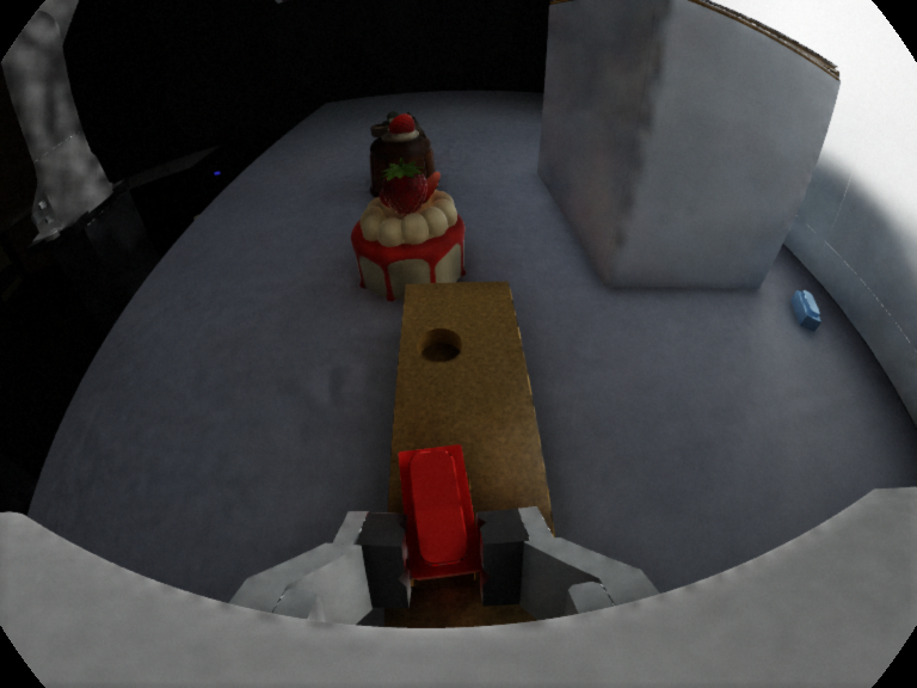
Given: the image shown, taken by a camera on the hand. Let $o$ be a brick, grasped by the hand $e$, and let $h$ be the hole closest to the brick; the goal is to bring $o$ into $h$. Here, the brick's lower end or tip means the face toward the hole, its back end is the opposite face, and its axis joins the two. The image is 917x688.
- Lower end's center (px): (439, 517)
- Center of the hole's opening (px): (441, 530)
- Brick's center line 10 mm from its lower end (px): (437, 508)
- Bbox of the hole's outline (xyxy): [409, 476, 475, 586]
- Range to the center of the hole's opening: 10.8 cm
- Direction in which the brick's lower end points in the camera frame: [0.00, 0.62, 0.79]
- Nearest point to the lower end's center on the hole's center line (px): (439, 520)
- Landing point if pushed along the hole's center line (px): (441, 527)
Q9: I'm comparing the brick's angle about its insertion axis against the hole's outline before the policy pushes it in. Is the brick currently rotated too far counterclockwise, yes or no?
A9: Yes.
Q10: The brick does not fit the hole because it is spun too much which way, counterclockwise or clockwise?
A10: counterclockwise
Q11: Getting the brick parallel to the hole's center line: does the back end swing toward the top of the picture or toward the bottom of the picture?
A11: Up
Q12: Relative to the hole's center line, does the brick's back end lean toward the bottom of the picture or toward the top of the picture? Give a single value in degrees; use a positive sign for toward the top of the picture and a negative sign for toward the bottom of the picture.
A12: -4
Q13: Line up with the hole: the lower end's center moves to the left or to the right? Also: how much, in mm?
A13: Left, 0.1 mm
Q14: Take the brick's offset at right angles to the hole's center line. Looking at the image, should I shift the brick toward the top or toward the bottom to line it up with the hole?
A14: Shift it toward the bottom of the image.
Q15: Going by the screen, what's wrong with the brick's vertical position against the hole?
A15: It's high
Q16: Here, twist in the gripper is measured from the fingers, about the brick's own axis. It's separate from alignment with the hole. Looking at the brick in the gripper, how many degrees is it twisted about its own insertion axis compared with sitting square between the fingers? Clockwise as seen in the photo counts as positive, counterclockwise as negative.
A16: -6°
